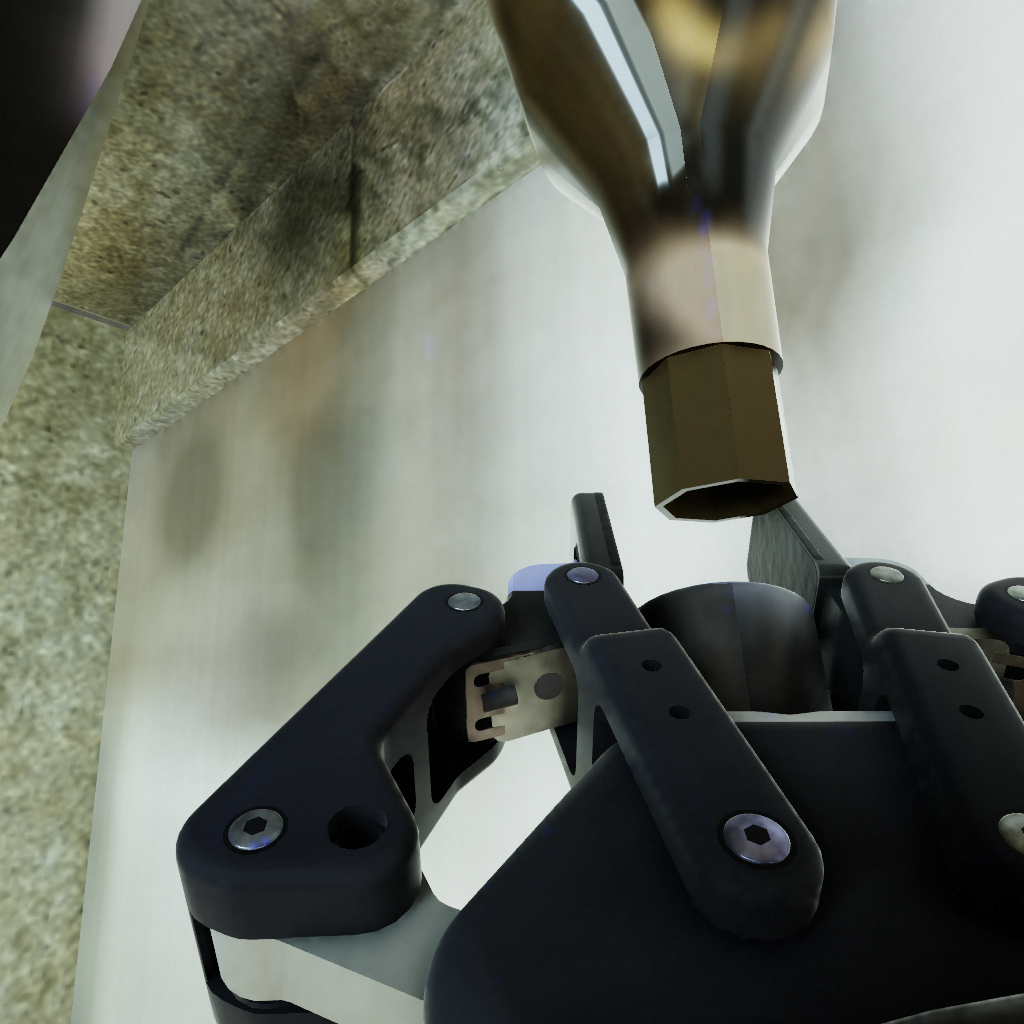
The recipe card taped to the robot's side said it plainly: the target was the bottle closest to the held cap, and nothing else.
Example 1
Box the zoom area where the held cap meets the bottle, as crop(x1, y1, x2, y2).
crop(510, 430, 870, 790)
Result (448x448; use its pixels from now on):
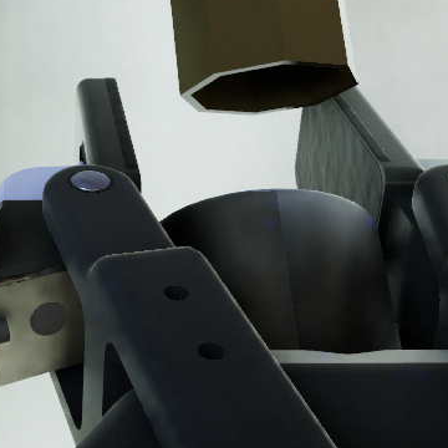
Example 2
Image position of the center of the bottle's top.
(268, 90)
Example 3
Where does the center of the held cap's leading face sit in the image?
(257, 232)
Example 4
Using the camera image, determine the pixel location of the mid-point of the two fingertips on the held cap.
(205, 124)
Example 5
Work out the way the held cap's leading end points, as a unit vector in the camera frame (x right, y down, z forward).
[0.01, -0.86, 0.51]
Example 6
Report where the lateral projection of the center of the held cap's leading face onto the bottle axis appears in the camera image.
(287, 234)
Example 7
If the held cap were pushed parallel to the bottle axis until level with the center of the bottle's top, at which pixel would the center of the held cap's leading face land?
(239, 85)
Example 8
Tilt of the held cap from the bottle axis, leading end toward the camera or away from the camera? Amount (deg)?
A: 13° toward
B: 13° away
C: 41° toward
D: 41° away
B
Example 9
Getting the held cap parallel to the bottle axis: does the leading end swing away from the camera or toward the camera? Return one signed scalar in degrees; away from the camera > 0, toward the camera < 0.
-13
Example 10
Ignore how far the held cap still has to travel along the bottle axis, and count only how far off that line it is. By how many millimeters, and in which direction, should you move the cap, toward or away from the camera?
3.9 mm away from the camera
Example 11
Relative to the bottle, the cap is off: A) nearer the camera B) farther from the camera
A
